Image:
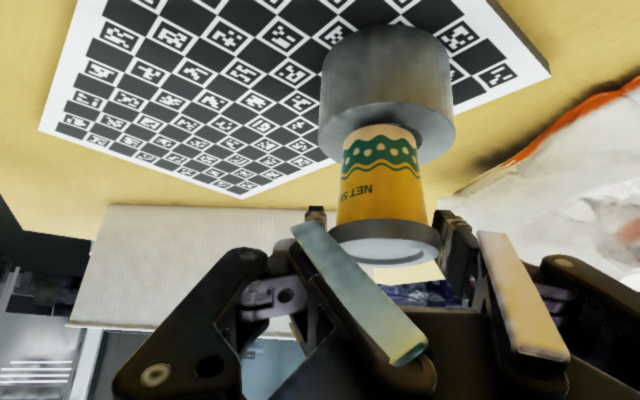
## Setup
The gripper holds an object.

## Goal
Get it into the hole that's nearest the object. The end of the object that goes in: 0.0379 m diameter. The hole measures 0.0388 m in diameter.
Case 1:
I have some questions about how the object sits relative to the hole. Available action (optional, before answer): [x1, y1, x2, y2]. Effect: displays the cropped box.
[250, 60, 510, 320]
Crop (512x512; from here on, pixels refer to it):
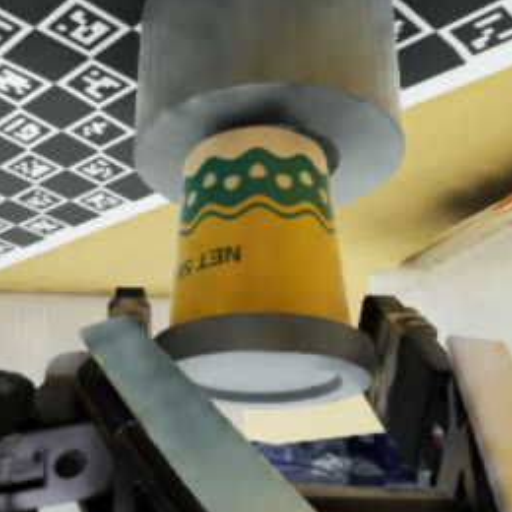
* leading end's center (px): (253, 166)
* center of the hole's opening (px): (264, 164)
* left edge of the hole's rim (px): (192, 166)
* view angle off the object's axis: 57.5°
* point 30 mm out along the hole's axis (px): (265, 268)
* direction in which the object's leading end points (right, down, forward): [0.04, -0.91, 0.40]
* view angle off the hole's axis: 60.6°
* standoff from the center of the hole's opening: 6.0 mm
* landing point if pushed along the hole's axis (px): (253, 146)

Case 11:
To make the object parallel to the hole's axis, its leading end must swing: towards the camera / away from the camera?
towards

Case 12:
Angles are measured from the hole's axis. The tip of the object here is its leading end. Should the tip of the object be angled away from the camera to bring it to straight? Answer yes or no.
no

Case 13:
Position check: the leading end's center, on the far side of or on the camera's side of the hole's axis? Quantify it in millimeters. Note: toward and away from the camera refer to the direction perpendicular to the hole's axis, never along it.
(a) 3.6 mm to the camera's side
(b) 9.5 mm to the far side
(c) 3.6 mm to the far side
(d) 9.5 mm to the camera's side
d
